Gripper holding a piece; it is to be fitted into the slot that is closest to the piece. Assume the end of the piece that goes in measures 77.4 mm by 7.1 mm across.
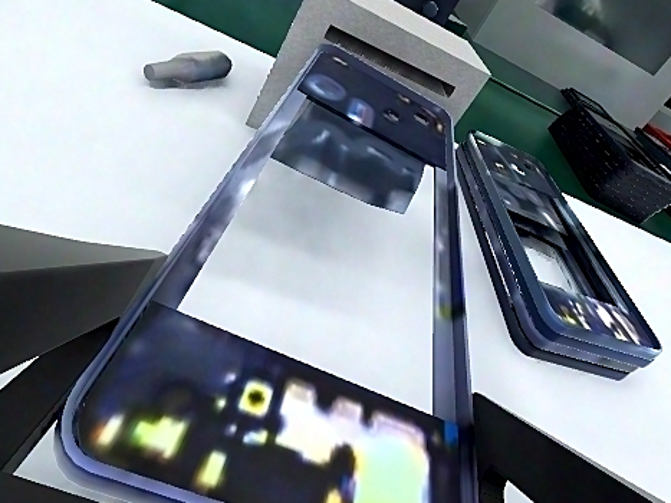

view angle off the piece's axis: 27°
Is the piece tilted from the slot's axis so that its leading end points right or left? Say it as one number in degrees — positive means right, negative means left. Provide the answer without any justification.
+10
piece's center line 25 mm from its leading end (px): (381, 104)
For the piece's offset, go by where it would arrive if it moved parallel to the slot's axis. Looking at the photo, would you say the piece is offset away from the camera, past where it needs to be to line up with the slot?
Yes
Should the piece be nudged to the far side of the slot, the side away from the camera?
No
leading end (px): (387, 81)
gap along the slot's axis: 12.9 mm
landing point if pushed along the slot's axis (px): (385, 71)
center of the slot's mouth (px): (392, 63)
